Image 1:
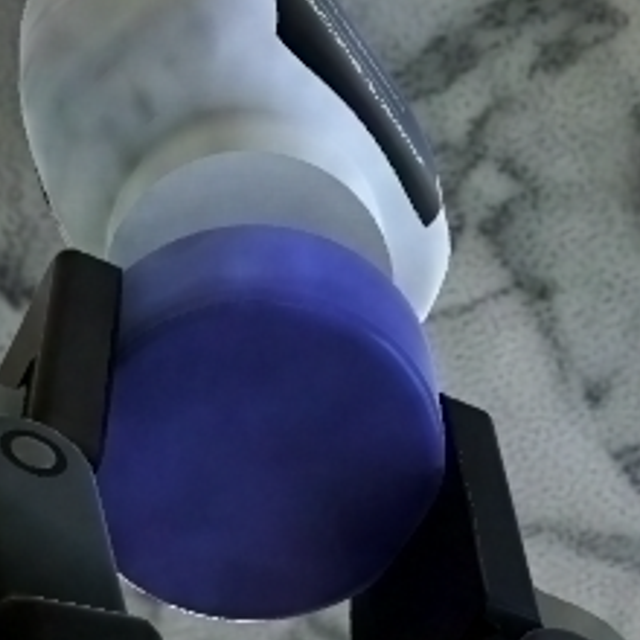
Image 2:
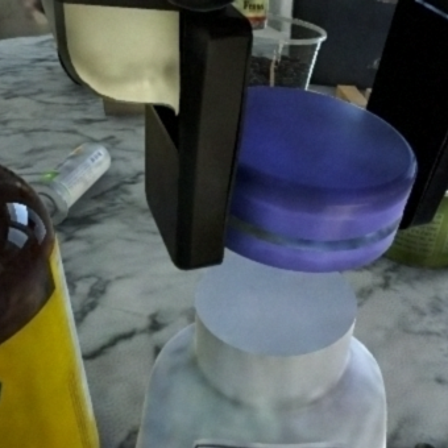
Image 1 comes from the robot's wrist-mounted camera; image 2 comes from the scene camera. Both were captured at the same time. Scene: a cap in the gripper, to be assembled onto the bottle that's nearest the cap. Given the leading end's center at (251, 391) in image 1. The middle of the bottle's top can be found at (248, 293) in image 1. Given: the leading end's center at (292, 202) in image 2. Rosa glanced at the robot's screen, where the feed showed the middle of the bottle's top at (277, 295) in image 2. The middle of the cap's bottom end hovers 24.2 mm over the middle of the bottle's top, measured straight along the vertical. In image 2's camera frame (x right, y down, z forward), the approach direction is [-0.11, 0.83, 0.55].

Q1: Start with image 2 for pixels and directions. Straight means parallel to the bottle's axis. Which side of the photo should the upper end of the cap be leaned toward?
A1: The left.

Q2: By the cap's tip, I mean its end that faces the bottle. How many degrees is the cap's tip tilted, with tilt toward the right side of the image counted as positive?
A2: -5°

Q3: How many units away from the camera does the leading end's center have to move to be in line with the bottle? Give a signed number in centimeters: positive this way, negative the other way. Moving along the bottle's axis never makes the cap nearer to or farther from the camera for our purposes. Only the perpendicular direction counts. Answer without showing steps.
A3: 0.13

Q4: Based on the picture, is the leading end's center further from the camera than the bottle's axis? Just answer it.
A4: No

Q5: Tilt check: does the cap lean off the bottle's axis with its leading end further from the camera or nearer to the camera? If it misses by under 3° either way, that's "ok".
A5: Further
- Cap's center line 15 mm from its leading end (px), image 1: (255, 468)
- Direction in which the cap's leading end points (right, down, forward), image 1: [0.01, -0.46, 0.89]
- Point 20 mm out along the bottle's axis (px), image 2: (284, 217)
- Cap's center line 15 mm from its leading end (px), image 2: (308, 130)
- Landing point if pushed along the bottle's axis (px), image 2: (283, 299)
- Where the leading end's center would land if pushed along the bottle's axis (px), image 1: (245, 308)
